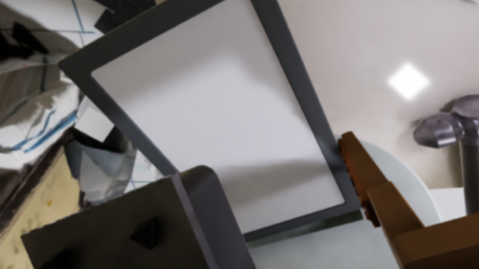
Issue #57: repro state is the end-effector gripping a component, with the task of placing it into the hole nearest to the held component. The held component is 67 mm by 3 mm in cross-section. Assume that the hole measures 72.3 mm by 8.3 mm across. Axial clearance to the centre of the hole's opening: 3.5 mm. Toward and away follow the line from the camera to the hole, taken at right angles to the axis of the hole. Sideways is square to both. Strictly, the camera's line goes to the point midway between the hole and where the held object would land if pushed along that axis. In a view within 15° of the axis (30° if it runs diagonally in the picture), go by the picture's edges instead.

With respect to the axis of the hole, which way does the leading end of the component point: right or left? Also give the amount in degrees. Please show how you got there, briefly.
Leading end at x=294, y=226
50 mm back along its center line: x=248, y=159
If it were straight, that would be at x=248, y=160
The difference has a component of 0.0 px right
At about 2.56 px/mm, that's 0.0 / 2.56 = 0.0 mm
Its back end leans asin(0.0 / 50) = 0° that way
So: 0°

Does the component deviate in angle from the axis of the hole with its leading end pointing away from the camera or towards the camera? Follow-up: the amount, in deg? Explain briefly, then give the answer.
Leading end at x=294, y=226
50 mm back along its center line: x=248, y=159
If it were straight, that would be at x=248, y=160
The difference has a component of 0.4 px away from the camera
At about 1.64 px/mm, that's 0.4 / 1.64 = 0.2 mm
Its back end leans asin(0.2 / 50) = 0° that way
So: 0°

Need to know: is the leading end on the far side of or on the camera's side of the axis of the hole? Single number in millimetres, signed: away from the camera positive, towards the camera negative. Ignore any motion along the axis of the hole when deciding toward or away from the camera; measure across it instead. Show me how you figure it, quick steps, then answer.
Leading end at x=294, y=226, hole at x=287, y=231
Gap along the axis ≈ 3.5 mm
Pushed straight in, it lands at x=296, y=229
Its miss has a component of 4.3 px towards the camera
Scale that way ≈ 1.78 px/mm
Offset = 4.3 / 1.78 = 2.4 mm
So: -2.4

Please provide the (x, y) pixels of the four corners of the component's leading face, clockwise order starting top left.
x=233, y=241, x=360, y=203, x=362, y=208, x=233, y=246

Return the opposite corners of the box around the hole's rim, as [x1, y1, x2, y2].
[223, 204, 363, 255]

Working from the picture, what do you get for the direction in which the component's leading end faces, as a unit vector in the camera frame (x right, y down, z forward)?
[0.45, 0.71, 0.54]

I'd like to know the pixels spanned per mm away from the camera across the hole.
1.8
